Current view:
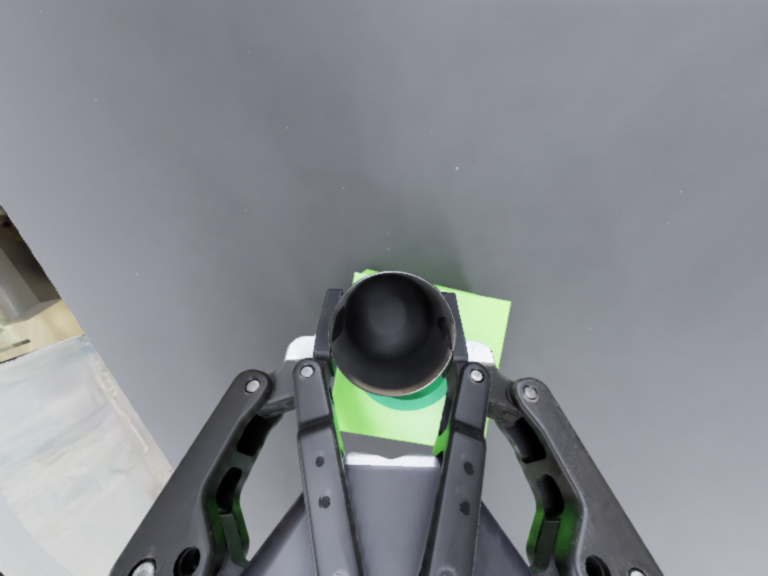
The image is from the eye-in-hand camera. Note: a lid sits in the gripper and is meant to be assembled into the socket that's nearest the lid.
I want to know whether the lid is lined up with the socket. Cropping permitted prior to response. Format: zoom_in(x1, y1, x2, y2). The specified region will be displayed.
zoom_in(240, 130, 540, 430)
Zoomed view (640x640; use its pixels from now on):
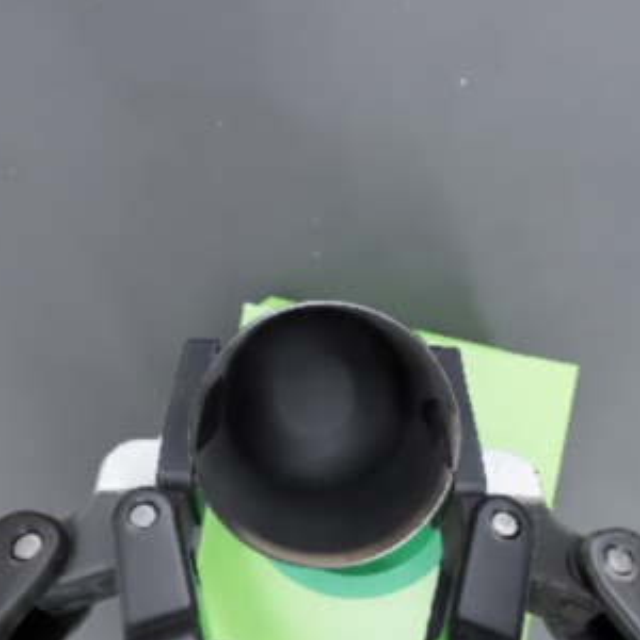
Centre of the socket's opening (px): (357, 481)
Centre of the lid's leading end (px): (314, 390)
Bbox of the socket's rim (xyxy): [262, 386, 451, 575]
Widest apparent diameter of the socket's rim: 191 px
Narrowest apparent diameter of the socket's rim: 187 px
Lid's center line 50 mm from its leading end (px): (325, 433)
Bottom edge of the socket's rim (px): (357, 576)
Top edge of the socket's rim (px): (357, 385)
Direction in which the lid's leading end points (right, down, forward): [-0.03, -0.07, 1.00]
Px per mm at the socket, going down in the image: 3.4
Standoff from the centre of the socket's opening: 0.29 cm
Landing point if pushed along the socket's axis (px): (314, 389)
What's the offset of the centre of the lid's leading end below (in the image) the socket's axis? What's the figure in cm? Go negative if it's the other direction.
-2.74
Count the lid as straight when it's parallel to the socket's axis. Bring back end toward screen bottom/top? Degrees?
Toward screen top, 3°
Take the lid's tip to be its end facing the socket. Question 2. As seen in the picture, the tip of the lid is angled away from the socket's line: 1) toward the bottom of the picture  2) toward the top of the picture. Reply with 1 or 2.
2
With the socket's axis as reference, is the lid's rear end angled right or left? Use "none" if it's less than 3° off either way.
none
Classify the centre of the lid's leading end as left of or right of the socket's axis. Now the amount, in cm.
Left, 1.29 cm
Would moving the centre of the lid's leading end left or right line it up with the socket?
Right
